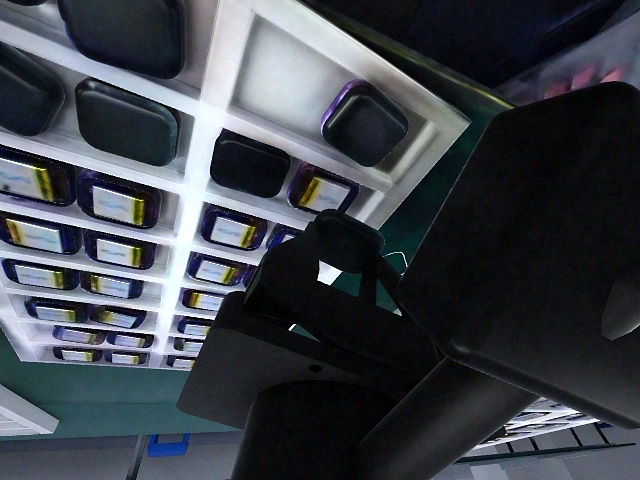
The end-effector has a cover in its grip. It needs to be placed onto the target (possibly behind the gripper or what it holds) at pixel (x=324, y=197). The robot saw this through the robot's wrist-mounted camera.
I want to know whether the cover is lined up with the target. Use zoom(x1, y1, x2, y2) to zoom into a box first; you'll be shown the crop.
zoom(260, 150, 420, 310)
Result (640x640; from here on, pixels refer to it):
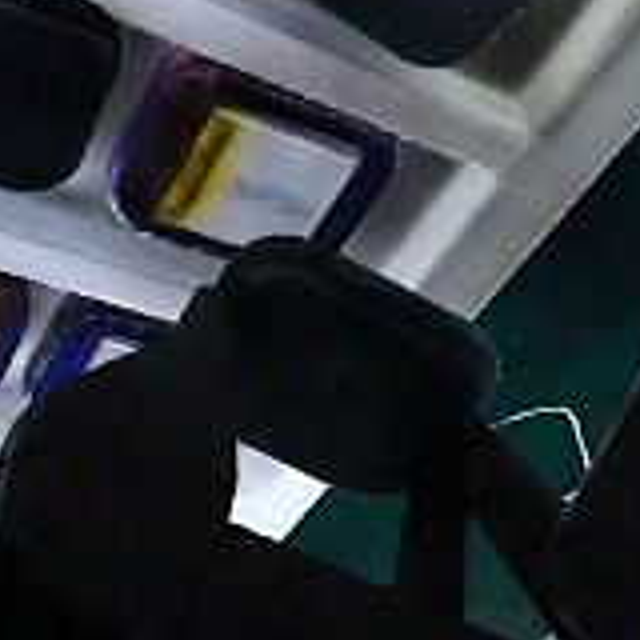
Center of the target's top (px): [257, 191]
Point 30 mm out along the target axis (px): [277, 310]
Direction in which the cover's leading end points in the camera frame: [0.13, -0.54, 0.83]
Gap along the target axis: 38 mm
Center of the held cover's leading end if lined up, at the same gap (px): [284, 347]
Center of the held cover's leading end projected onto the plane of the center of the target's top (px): [298, 218]
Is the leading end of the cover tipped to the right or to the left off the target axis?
Right
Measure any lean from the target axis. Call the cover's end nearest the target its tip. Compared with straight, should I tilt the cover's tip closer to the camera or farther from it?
Closer to the camera.
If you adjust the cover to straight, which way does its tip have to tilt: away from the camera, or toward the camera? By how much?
Toward the camera, 16 degrees
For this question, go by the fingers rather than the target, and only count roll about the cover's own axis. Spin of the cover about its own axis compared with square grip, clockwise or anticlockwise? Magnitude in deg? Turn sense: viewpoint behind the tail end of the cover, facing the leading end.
1° anticlockwise
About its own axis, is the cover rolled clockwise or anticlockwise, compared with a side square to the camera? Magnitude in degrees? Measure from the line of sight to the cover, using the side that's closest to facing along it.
24° clockwise
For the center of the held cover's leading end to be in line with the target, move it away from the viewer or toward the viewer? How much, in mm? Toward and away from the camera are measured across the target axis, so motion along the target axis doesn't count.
8 mm toward
